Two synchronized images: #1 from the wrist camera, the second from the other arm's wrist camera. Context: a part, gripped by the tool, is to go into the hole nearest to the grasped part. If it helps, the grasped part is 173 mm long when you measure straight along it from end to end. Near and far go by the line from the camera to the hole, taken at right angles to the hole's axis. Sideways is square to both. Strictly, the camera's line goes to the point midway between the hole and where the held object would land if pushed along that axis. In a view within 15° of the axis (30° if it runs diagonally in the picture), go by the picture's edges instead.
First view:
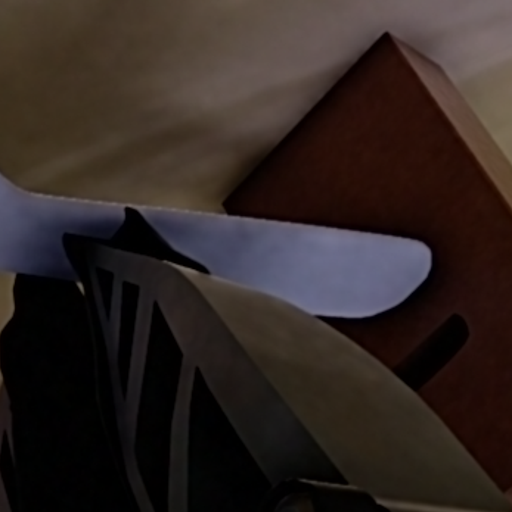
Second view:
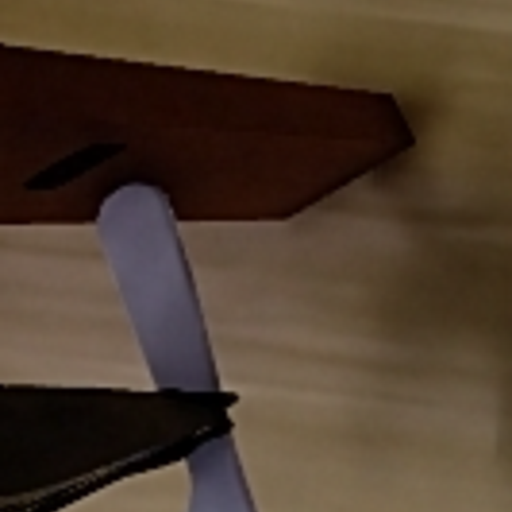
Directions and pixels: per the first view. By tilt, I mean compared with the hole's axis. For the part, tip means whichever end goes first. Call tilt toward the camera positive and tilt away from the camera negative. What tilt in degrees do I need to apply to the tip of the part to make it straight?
+4°
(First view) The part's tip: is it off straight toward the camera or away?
Away, by 4°.
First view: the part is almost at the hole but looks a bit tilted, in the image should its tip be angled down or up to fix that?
its tip should be angled down.
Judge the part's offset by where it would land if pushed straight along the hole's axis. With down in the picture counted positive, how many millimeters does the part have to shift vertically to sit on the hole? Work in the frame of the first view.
13.5 mm
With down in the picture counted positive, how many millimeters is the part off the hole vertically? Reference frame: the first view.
-13.5 mm
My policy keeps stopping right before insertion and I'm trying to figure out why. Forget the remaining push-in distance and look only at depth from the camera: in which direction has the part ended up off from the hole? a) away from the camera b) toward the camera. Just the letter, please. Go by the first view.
a
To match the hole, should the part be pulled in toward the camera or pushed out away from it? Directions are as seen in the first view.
Pulled in
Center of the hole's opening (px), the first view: (421, 364)
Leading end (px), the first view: (411, 286)
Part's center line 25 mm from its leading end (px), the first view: (331, 273)
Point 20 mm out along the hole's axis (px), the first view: (354, 350)
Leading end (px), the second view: (124, 189)
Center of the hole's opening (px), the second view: (72, 166)
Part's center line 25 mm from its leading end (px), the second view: (147, 266)
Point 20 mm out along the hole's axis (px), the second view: (103, 231)
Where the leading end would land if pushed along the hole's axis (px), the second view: (120, 182)
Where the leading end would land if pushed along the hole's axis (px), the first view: (418, 288)
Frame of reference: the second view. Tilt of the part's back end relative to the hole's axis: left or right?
Left
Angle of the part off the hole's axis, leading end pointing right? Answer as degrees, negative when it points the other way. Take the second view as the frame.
5
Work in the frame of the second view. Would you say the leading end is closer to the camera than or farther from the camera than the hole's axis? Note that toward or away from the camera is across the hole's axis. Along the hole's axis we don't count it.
Farther
